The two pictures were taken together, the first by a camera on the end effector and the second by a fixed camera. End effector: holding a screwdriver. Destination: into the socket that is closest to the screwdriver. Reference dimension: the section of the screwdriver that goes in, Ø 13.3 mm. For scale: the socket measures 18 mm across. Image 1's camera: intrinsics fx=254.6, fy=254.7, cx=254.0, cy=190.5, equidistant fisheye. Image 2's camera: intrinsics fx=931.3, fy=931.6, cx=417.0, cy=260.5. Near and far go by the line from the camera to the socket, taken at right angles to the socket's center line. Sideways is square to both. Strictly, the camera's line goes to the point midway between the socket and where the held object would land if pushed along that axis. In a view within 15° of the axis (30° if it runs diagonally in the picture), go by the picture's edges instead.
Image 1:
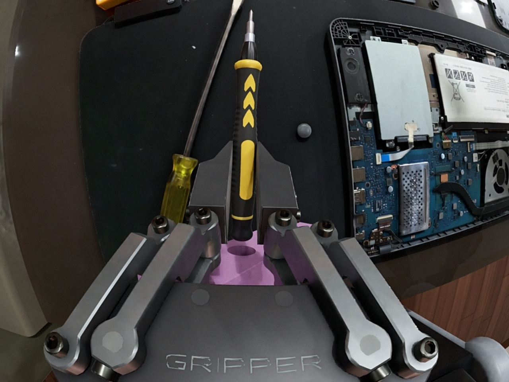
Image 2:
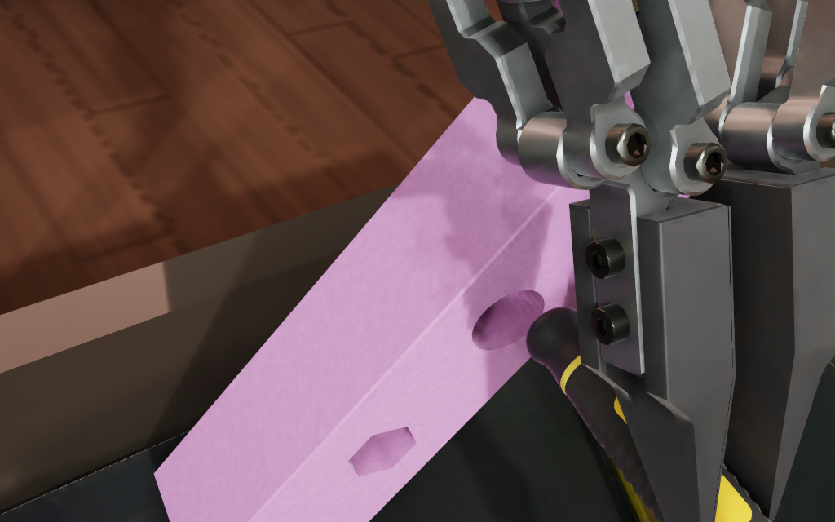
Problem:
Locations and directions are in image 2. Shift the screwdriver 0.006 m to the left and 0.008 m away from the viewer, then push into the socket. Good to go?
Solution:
No. Tilt the screwdriver's tail end 3° to the left and 3° away from the viewer, pivoting on its leading end. Then make that move, and push it straight in.
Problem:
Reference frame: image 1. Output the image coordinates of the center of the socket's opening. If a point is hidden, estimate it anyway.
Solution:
(241, 250)
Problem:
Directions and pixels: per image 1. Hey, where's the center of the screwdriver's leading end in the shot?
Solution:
(241, 238)
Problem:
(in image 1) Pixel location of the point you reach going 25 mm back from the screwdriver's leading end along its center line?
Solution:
(242, 196)
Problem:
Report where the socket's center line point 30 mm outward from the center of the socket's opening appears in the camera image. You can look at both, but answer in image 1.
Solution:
(243, 203)
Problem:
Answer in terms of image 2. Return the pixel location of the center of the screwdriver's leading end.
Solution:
(547, 325)
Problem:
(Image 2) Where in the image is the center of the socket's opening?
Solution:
(508, 320)
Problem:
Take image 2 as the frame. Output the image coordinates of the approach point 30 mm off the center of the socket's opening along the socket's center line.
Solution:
(584, 426)
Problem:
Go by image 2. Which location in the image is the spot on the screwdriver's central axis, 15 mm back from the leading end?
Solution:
(590, 375)
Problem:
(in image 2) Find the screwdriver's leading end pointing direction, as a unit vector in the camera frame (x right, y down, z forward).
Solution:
[-0.46, -0.59, 0.66]
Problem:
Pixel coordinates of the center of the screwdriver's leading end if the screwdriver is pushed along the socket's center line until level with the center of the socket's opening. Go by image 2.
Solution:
(519, 288)
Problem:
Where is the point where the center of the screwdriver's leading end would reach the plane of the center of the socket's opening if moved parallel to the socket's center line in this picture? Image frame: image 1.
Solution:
(240, 256)
